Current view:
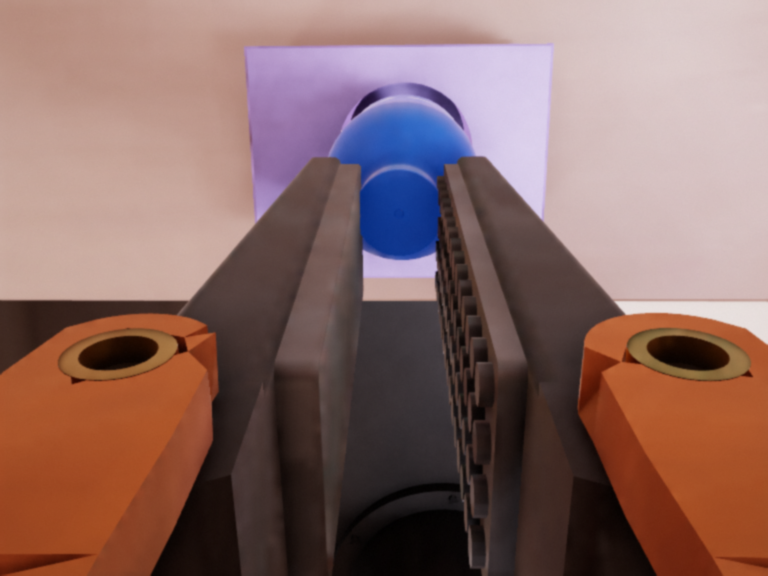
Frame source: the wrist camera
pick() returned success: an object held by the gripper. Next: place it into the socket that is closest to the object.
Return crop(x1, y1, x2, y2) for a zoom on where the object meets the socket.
crop(310, 20, 540, 250)
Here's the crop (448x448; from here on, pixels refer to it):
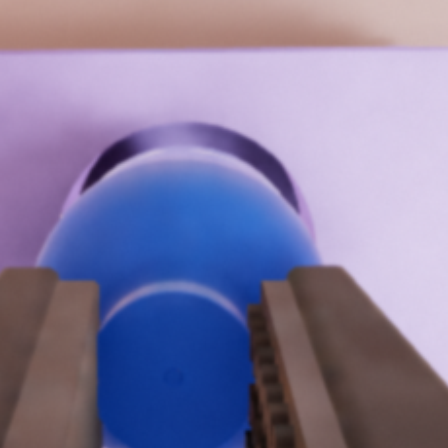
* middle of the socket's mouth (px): (185, 257)
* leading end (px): (183, 267)
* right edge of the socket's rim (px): (316, 258)
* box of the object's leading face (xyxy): [64, 144, 303, 383]
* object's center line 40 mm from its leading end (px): (173, 374)
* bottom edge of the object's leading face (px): (182, 383)
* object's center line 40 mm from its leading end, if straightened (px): (177, 341)
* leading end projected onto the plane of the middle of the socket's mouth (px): (184, 256)

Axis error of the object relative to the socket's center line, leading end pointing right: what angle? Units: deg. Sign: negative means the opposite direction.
0

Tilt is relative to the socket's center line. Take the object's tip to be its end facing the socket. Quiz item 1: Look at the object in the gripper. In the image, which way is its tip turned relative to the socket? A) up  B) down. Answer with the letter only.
A
